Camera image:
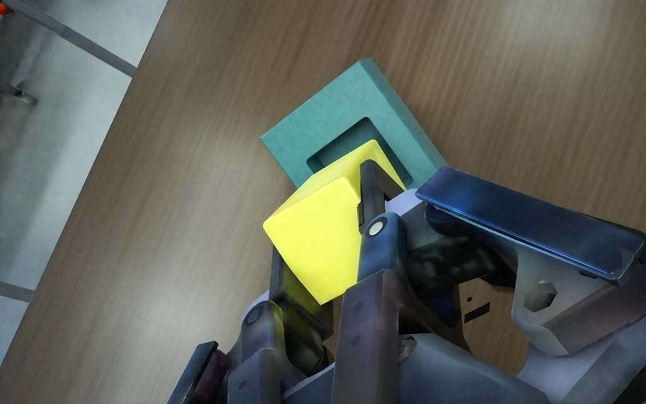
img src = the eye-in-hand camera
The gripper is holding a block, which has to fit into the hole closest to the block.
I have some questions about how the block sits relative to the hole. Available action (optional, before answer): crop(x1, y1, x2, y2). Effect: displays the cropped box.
crop(230, 50, 500, 320)
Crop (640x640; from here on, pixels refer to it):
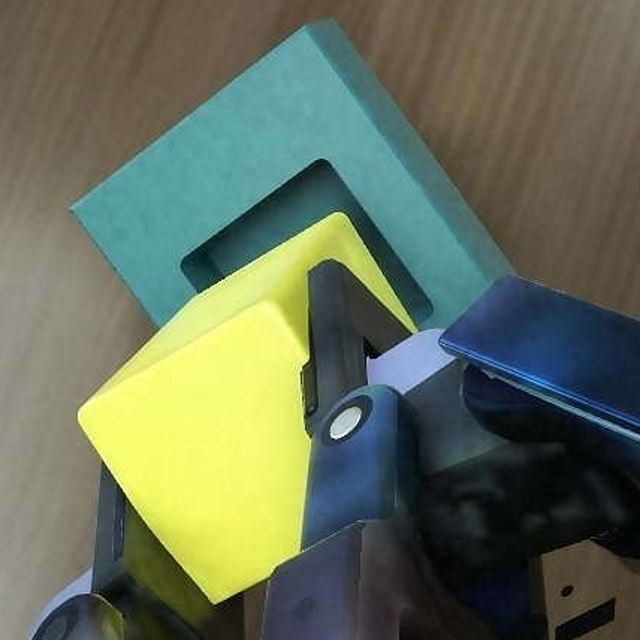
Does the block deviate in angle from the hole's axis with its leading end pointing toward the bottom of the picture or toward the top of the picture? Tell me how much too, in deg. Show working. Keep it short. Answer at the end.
Leading end at (313, 335)
50 mm back along its center line: (248, 438)
If it were straight, that would be at (246, 431)
The difference has a component of 6.5 px toward the bottom of the picture
At about 7.61 px/mm, that's 6.5 / 7.61 = 0.9 mm
Its back end leans asin(0.9 / 50) = 1° that way, so its leading end points toward the top of the picture
=> up, 1°
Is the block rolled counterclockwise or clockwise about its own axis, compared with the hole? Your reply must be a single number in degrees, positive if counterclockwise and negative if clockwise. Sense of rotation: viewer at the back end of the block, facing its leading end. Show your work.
Across its leading end, its midline runs from (263, 255) to (362, 414)
Matched to the hole, that would run from (256, 259) to (369, 410)
So it's rolled about 5° clockwise
=> -5
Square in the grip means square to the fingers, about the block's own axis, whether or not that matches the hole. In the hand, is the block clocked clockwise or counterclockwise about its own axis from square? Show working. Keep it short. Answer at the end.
Across its leading end, its midline runs from (263, 255) to (362, 414)
Square in the fingers, that would run from (254, 260) to (371, 409)
So it's rolled about 6° clockwise
=> clockwise
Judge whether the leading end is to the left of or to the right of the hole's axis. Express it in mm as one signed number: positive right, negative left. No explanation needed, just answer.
3.3
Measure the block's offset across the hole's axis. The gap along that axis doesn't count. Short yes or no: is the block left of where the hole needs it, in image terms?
No
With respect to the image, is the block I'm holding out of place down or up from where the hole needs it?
down
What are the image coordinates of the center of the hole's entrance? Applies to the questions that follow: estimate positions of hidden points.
(304, 287)
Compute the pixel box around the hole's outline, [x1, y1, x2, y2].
[175, 154, 438, 413]
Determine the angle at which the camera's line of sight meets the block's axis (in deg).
18°
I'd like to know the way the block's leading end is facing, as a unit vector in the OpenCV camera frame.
[0.22, -0.27, 0.94]
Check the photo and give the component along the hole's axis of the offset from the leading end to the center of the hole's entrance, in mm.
11.0 mm
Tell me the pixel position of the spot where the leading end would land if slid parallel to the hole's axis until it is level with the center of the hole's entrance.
(324, 319)
